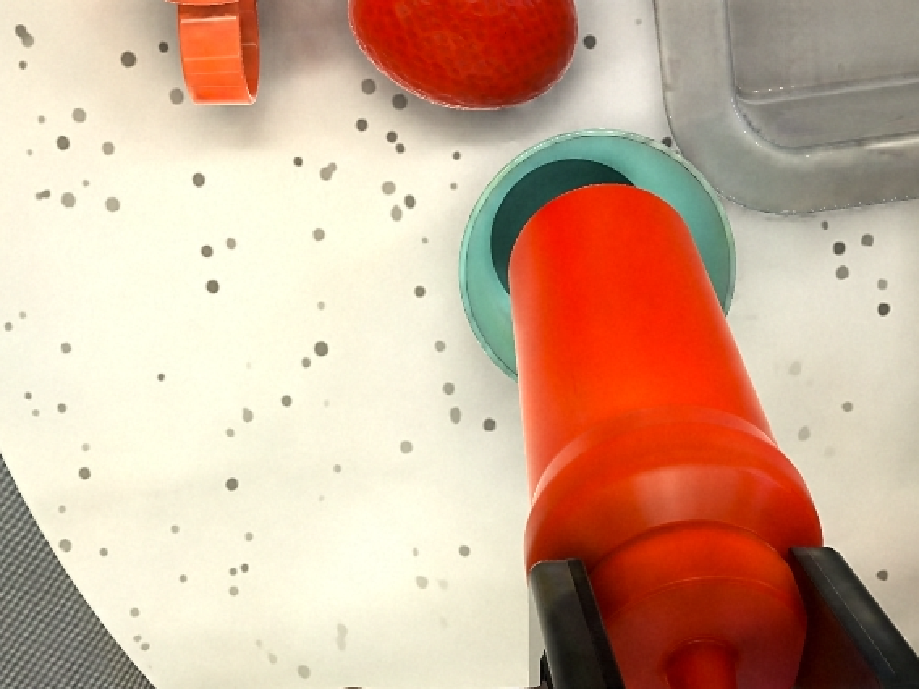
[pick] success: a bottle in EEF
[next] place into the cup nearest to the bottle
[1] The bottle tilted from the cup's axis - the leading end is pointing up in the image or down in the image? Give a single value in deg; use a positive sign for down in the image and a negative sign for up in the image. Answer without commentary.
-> -25.6
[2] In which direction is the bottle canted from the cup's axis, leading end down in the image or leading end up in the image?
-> up
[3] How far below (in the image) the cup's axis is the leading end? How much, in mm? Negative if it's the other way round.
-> -2
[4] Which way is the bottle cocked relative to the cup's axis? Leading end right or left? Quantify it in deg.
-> 3.3 degrees left
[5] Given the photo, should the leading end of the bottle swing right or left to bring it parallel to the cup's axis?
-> right
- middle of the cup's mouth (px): (597, 271)
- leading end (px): (600, 264)
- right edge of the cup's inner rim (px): (729, 271)
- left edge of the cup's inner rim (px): (465, 271)
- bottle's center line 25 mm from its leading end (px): (621, 348)
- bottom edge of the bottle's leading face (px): (593, 341)
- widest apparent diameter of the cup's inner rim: 266 px
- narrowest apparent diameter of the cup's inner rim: 260 px
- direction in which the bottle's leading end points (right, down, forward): [-0.07, -0.63, 0.78]
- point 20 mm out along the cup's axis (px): (608, 283)
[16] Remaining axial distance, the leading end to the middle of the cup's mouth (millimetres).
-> Hard to tell from nearly end-on: roughly 0 to 16 mm. A side view would settle it.
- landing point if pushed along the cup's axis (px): (596, 259)
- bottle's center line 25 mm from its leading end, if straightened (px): (615, 279)
